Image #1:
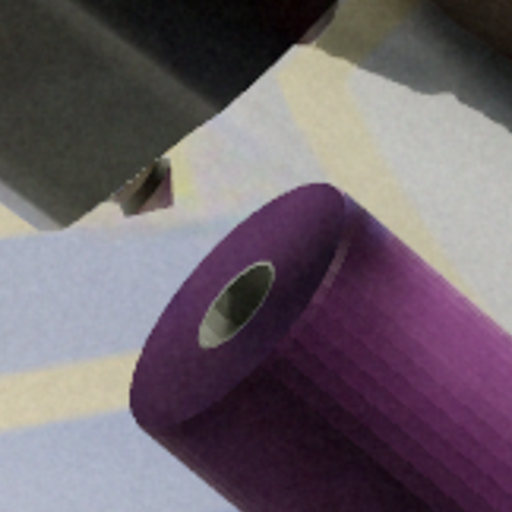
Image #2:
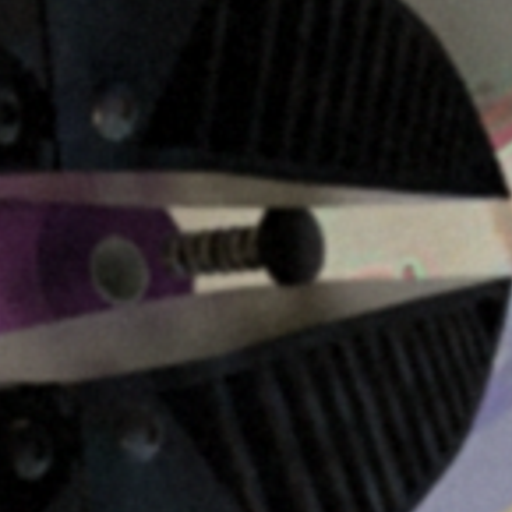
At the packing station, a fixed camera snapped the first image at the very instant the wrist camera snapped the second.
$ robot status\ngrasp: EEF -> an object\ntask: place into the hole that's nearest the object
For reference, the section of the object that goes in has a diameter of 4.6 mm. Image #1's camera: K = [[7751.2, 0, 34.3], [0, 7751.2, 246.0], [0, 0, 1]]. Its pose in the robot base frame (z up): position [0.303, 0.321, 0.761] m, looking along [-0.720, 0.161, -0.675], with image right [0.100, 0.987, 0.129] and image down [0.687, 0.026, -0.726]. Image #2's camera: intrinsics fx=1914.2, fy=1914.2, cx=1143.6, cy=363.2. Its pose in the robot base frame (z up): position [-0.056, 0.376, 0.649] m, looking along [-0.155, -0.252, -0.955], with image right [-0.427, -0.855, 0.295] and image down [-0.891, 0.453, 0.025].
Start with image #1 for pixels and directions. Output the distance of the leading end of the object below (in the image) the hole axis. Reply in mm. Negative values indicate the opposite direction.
-2.1
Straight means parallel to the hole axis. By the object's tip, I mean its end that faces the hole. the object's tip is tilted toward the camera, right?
yes
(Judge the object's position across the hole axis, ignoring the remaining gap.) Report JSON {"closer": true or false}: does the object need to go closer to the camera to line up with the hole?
{"closer": false}
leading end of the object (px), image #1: (173, 206)
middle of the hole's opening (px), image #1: (236, 304)
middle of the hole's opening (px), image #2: (119, 271)
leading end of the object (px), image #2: (159, 257)
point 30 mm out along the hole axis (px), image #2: (368, 225)
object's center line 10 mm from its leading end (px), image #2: (252, 248)
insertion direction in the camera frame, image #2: [-0.94, 0.13, 0.32]
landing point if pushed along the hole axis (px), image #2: (94, 269)
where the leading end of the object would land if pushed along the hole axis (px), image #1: (268, 287)
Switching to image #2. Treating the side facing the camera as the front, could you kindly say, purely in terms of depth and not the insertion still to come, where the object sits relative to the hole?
In front of it
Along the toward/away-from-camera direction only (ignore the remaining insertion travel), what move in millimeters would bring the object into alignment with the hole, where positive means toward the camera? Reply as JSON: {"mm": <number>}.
{"mm": -2.9}
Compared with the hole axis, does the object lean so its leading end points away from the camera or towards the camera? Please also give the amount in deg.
6.4 degrees towards
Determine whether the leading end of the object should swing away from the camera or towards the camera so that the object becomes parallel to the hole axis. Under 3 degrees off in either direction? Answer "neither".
away
